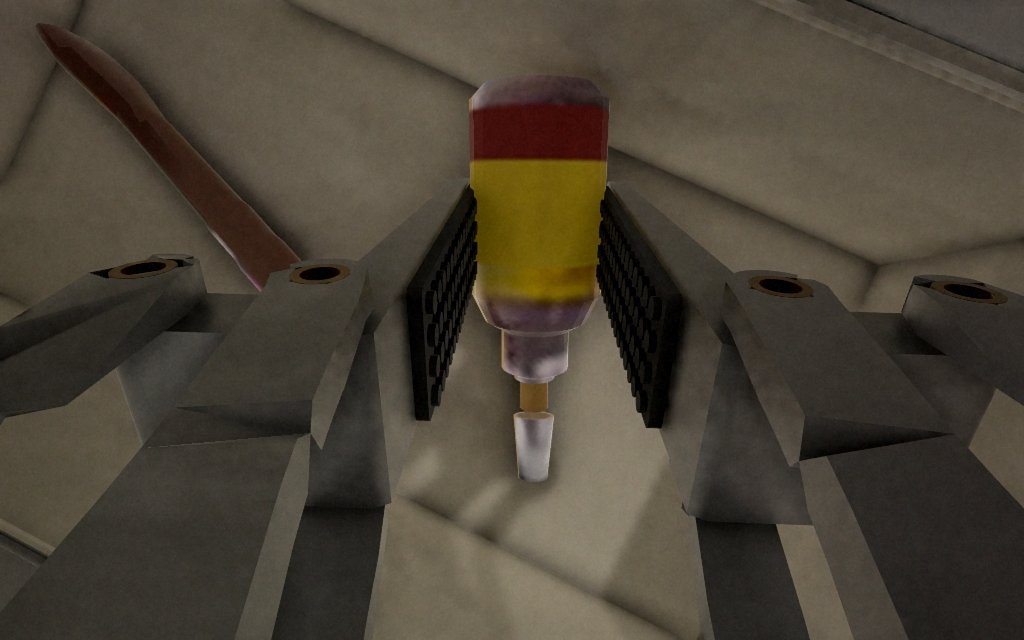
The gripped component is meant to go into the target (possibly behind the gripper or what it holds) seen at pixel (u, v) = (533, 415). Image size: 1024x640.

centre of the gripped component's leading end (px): (533, 406)
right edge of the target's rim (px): (550, 415)
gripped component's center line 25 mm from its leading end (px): (535, 317)
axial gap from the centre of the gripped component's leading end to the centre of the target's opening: 1.6 mm
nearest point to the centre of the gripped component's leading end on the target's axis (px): (533, 409)
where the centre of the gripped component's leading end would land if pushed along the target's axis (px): (533, 412)
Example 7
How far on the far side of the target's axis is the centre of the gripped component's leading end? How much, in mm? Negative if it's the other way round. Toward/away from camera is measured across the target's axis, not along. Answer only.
3.9
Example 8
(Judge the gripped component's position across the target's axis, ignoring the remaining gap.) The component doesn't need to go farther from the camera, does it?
No, it doesn't.
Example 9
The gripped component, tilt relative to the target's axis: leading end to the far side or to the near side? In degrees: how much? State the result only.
14° to the far side
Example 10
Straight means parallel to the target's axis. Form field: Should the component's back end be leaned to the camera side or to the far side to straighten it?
The back end should be leaned 14° to the far side.
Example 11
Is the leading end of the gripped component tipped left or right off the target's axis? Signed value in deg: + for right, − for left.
0
